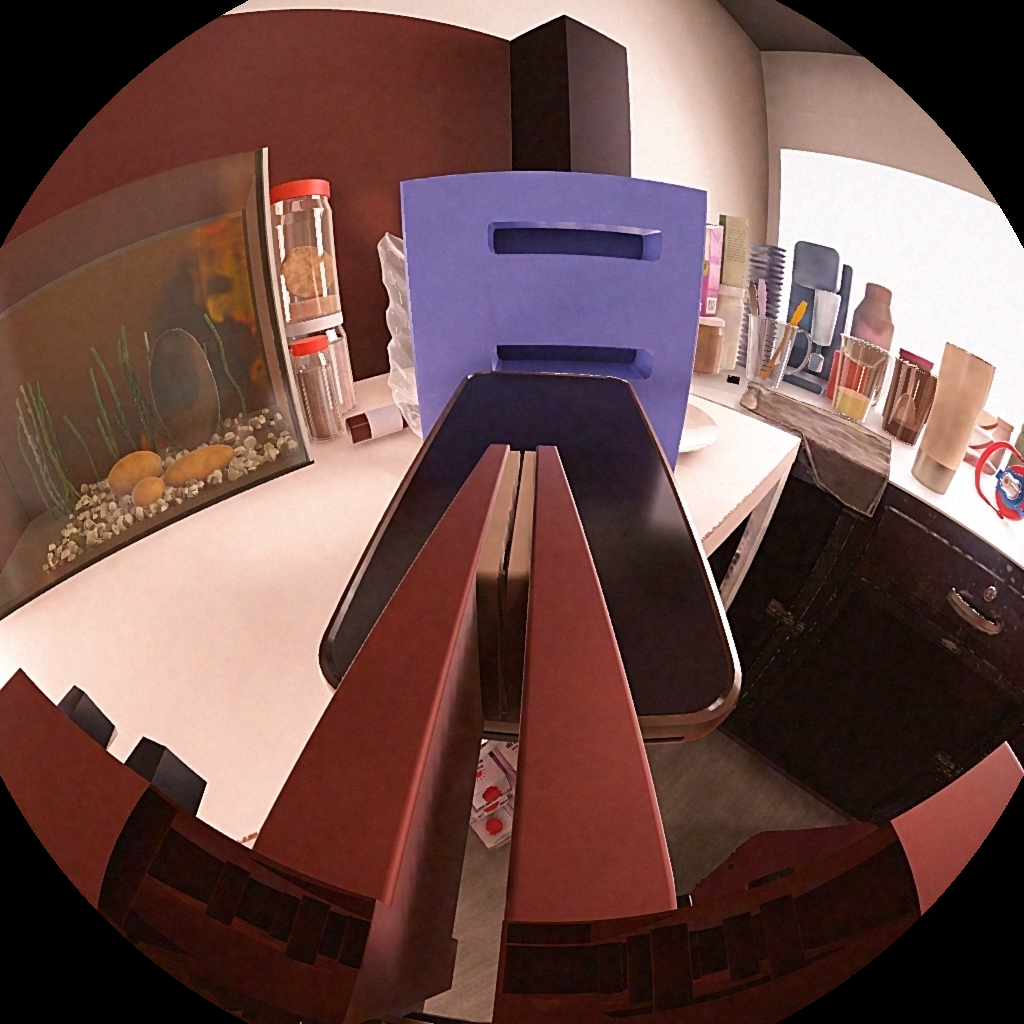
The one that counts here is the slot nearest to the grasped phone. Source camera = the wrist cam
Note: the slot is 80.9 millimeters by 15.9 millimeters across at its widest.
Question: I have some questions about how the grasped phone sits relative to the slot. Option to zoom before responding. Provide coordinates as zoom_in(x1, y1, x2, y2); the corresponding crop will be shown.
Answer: zoom_in(280, 230, 650, 600)
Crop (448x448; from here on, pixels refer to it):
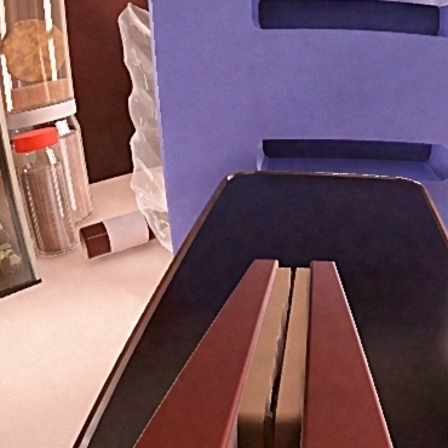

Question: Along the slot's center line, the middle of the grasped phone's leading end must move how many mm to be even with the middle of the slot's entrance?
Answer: 16 mm

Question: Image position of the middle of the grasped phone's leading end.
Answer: [324, 182]

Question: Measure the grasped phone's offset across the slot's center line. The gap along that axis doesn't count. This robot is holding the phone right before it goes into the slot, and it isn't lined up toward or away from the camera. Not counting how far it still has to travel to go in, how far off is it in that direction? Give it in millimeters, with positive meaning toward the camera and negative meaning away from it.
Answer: -1 mm

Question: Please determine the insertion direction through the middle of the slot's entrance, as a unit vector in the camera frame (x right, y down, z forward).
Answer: [0.03, -0.58, 0.81]

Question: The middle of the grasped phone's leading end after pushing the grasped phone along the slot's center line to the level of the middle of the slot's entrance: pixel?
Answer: [322, 172]

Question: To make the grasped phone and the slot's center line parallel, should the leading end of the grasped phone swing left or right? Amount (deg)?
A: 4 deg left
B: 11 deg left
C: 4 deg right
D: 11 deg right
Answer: A

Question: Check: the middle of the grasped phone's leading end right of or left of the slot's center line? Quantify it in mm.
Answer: Left, 15 mm

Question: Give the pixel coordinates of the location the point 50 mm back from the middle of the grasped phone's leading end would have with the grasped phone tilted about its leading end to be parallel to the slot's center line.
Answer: [332, 232]

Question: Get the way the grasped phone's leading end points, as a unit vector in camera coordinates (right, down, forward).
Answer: [0.09, -0.61, 0.78]

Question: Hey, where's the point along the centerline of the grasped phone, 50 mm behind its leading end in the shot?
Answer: [321, 239]

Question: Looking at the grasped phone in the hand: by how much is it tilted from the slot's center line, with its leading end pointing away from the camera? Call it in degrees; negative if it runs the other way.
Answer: -1

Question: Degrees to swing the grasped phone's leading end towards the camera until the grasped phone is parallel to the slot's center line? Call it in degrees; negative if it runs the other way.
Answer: -1
